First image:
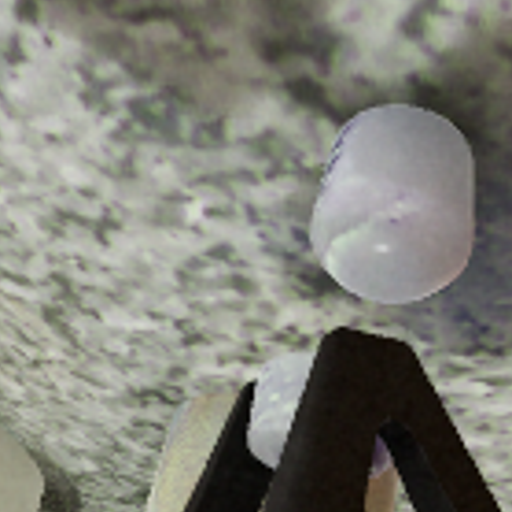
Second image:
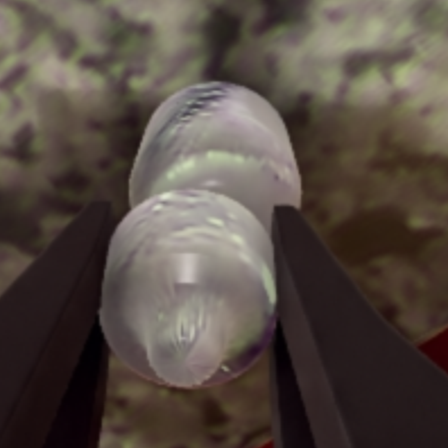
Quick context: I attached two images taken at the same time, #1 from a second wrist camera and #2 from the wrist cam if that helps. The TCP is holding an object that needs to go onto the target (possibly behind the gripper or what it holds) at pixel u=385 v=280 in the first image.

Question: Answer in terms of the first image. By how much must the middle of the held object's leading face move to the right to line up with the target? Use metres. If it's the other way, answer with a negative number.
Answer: 0.0063
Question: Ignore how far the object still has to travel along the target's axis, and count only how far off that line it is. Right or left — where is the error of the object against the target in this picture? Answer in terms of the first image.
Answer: Left
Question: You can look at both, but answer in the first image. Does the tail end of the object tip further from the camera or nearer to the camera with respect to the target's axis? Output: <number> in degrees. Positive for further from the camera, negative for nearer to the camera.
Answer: 1
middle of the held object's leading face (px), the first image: [330, 383]
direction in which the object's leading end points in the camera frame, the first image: [0.15, -0.69, 0.71]
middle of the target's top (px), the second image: [214, 221]
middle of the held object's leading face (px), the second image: [191, 261]
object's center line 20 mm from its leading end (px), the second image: [184, 356]
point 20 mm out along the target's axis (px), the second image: [212, 291]
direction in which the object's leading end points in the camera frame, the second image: [0.03, -0.37, 0.93]
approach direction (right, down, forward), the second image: [0.03, -0.35, 0.94]
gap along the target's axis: 0.0215 m
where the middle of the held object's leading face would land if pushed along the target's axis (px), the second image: [196, 189]
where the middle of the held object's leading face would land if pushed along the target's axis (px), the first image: [349, 273]
